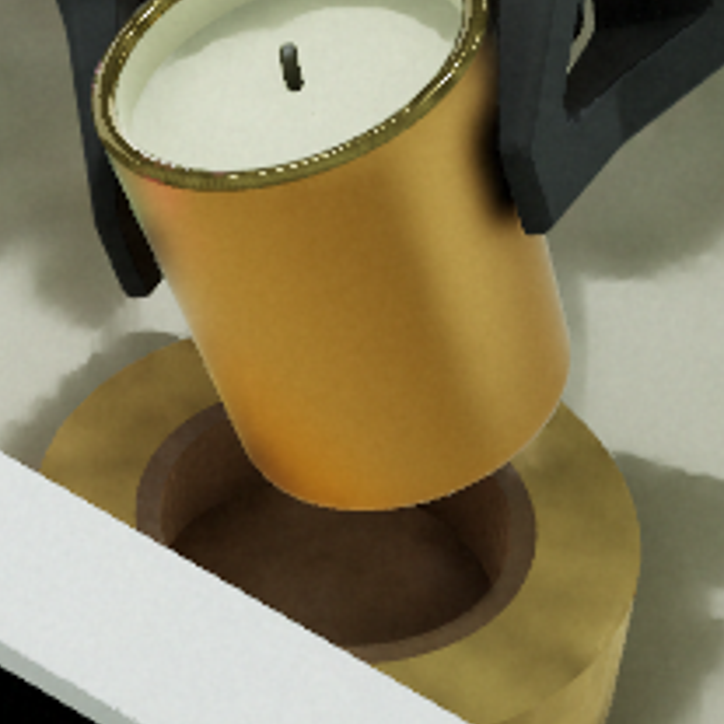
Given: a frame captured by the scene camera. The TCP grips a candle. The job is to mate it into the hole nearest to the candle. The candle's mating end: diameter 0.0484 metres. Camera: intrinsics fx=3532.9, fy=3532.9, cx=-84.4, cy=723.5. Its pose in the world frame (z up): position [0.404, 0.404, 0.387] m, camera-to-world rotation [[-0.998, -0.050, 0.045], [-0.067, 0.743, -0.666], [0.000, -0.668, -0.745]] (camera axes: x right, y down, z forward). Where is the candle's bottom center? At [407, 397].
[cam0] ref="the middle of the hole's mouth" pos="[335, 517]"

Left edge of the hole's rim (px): [160, 495]
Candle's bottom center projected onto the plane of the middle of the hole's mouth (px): [390, 522]
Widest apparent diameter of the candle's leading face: 336 px
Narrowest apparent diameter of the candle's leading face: 217 px
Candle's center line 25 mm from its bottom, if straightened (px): [427, 259]

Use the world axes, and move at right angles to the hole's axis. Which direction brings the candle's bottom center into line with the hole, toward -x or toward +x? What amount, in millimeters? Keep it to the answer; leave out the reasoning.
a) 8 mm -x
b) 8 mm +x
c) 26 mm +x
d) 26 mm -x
b

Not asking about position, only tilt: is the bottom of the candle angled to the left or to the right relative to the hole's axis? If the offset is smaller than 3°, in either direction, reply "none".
Right

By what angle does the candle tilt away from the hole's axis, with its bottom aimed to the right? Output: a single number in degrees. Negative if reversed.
20.2

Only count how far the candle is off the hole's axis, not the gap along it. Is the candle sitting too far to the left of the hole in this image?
No

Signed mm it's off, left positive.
-8 mm

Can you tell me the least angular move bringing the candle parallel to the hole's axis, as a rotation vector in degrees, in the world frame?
[-1, -20, 0]

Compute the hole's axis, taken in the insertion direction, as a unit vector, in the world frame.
[0.00, 0.00, -1.00]
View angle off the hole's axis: 45.6°
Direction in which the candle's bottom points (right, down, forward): [0.35, 0.65, 0.68]

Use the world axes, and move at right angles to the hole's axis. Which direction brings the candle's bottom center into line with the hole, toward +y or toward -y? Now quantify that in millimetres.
0 mm
